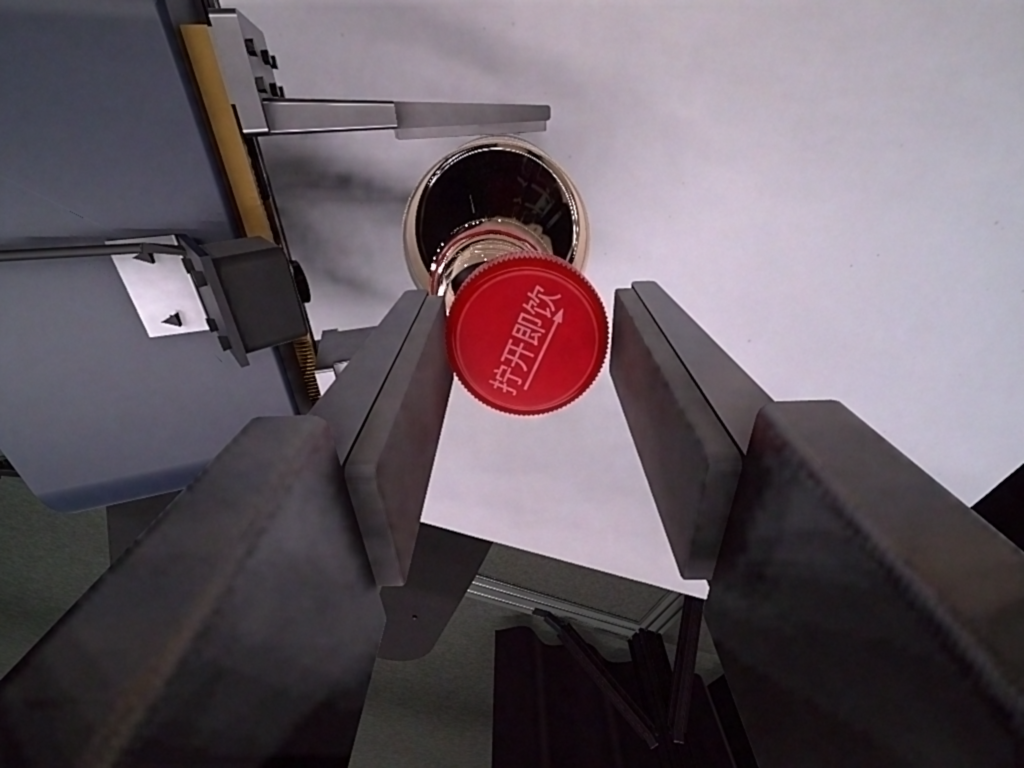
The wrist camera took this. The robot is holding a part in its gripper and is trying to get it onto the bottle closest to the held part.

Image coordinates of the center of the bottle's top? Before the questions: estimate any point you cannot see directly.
[491, 309]

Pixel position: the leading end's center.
[526, 327]

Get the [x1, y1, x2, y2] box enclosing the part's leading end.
[452, 250, 600, 396]

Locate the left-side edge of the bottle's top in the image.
[434, 309]

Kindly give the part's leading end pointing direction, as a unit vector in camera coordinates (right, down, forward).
[0.01, -0.34, 0.94]

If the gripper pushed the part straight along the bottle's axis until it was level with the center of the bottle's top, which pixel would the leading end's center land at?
[524, 306]

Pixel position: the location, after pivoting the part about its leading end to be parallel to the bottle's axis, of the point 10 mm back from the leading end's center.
[527, 348]

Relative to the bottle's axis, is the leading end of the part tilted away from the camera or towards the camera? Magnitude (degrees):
away, 10°

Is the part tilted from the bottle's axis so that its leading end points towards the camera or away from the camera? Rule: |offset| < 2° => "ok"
away

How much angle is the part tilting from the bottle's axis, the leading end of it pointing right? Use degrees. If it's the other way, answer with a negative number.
1

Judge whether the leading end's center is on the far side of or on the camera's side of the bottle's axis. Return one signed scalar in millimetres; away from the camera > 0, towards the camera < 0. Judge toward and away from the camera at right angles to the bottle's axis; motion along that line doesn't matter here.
-1

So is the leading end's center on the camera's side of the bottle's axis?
yes

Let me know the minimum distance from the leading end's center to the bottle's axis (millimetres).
7 mm
